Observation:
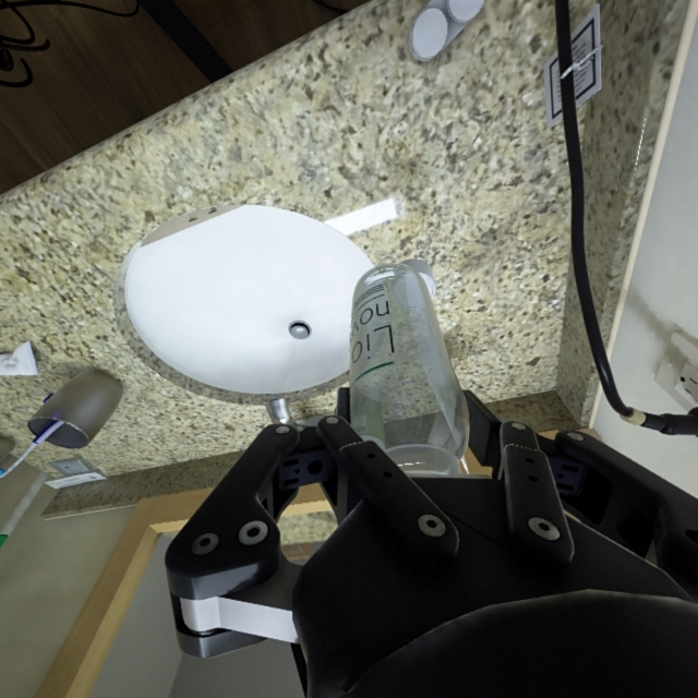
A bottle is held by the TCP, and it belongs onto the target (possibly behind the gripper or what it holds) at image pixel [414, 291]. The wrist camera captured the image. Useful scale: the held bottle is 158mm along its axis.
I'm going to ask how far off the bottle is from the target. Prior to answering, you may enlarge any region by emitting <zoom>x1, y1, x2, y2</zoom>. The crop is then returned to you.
<zoom>280, 200, 500, 420</zoom>
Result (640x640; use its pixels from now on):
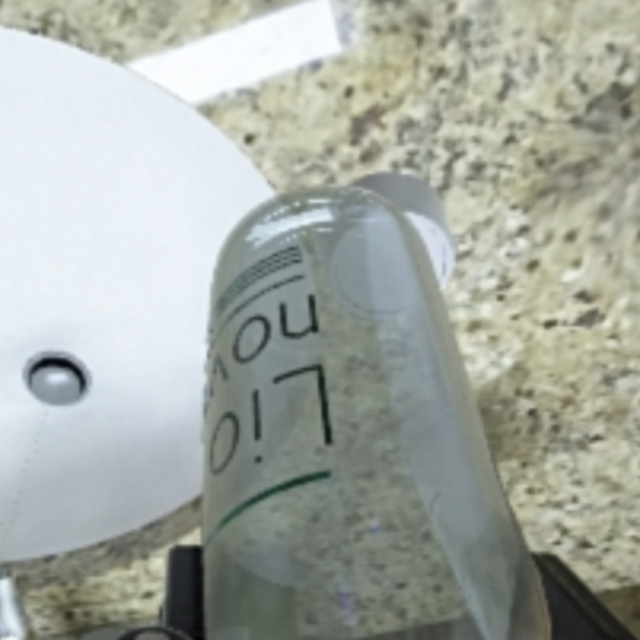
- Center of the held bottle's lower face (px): (318, 275)
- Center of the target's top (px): (390, 267)
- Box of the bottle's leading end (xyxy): [214, 181, 425, 355]
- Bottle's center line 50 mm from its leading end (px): (336, 407)
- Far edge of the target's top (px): (400, 319)
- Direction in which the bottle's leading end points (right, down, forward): [0.02, -0.71, 0.71]
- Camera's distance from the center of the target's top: 24.4 cm
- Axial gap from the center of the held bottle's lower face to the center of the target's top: 5 mm
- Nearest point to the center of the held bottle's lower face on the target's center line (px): (393, 277)
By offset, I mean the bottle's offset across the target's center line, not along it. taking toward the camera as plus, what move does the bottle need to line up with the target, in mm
-6 mm
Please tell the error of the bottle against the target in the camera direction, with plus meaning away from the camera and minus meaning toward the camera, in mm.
-6 mm
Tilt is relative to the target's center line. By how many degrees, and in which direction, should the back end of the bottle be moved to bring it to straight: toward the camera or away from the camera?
5°, toward the camera
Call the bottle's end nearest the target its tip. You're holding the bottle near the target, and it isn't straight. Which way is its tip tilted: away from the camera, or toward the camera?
toward
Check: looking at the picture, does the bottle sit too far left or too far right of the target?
Too far left
